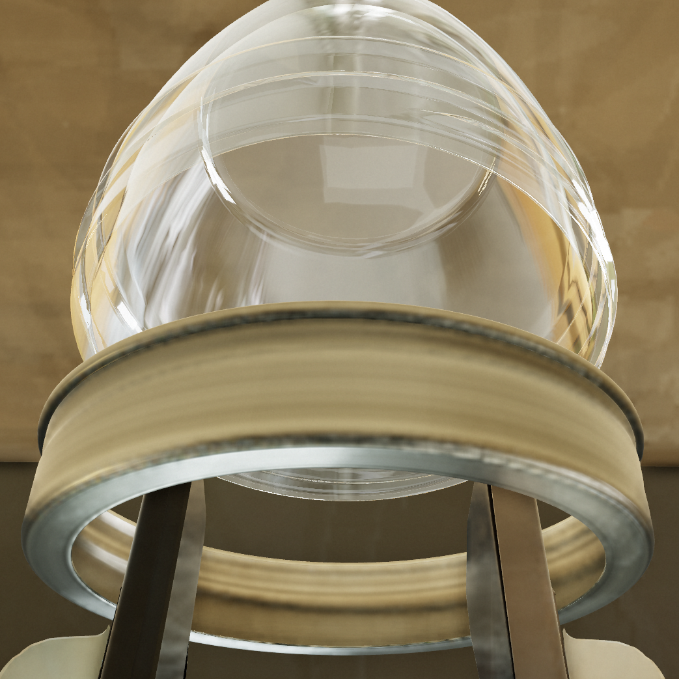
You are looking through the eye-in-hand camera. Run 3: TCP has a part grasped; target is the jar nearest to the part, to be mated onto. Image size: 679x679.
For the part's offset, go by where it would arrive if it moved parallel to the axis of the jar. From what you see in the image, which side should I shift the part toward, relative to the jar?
The left
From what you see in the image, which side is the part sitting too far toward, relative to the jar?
The right
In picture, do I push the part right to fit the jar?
No
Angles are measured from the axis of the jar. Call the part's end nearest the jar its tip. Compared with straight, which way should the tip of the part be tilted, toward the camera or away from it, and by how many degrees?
Away from the camera, 11°
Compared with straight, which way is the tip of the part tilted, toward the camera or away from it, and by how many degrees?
Toward the camera, 11°
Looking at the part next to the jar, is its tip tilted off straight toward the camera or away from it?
Its tip is tilted off toward the camera.
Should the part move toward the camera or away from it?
toward
